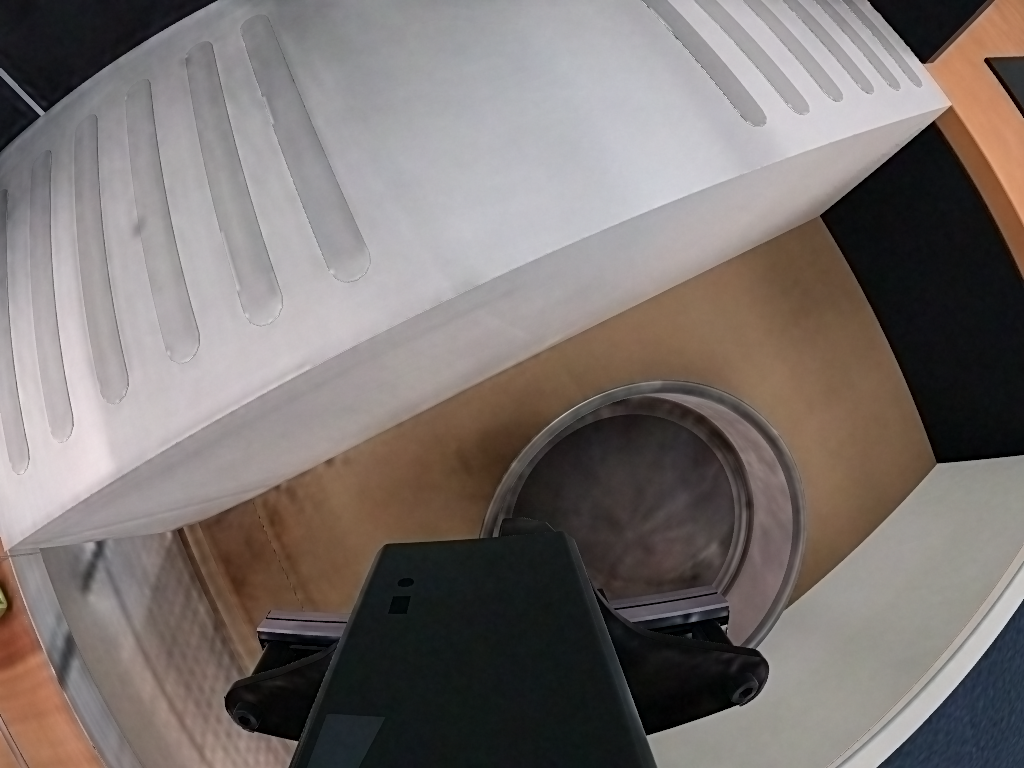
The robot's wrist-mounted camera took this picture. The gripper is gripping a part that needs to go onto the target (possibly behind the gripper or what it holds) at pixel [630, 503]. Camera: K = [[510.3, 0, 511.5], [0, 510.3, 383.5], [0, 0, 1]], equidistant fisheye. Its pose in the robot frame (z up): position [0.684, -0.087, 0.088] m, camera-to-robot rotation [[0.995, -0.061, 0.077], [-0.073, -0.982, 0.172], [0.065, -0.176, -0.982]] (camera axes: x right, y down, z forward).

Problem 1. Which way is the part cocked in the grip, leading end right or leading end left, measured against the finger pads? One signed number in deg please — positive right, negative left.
-2.2
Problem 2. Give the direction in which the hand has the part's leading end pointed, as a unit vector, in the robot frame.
[0.00, 0.18, -0.98]
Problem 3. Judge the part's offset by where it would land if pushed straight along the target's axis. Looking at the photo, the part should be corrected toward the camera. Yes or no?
No
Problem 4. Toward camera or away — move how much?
7.7 mm away from the camera.
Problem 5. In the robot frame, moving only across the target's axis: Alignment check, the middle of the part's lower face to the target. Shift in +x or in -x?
+x
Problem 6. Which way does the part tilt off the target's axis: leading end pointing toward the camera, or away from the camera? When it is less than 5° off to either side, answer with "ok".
ok
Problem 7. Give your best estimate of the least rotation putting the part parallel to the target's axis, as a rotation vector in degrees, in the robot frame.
[-11, 0, 0]
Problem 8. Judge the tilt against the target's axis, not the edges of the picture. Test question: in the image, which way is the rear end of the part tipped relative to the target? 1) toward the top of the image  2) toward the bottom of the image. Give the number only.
2
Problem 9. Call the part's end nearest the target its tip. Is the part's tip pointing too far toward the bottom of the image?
No
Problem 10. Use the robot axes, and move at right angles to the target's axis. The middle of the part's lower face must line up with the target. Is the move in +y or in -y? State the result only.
+y
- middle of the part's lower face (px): (628, 532)
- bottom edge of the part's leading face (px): (583, 647)
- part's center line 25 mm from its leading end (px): (654, 557)
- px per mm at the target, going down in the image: 2.6
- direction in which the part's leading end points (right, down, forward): [-0.08, -0.01, 1.00]
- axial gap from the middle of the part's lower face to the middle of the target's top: 31.2 mm
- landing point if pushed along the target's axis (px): (604, 523)
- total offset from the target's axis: 12.6 mm
